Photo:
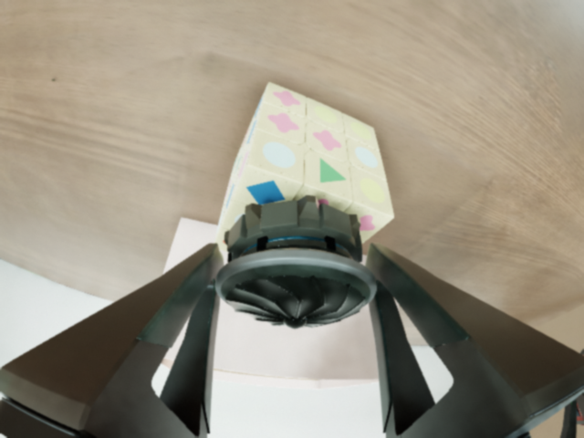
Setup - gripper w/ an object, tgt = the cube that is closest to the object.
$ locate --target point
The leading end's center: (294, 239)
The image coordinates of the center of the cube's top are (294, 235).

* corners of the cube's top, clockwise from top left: (246, 164), (396, 218), (322, 276), (211, 248)
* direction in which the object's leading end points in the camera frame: [-0.01, -0.81, 0.59]
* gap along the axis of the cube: 6 mm
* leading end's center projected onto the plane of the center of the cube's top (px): (295, 226)
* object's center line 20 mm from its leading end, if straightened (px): (291, 290)
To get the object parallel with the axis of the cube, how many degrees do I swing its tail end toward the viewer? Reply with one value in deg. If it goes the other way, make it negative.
0
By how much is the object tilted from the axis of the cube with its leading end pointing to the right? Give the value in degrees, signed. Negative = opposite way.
-4
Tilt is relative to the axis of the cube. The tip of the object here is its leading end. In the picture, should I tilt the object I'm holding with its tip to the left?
No
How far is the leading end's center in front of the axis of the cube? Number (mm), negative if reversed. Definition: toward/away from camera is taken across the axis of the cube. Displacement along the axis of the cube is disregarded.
7
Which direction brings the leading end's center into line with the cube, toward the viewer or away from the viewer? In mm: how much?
away, 7 mm
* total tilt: 4 deg
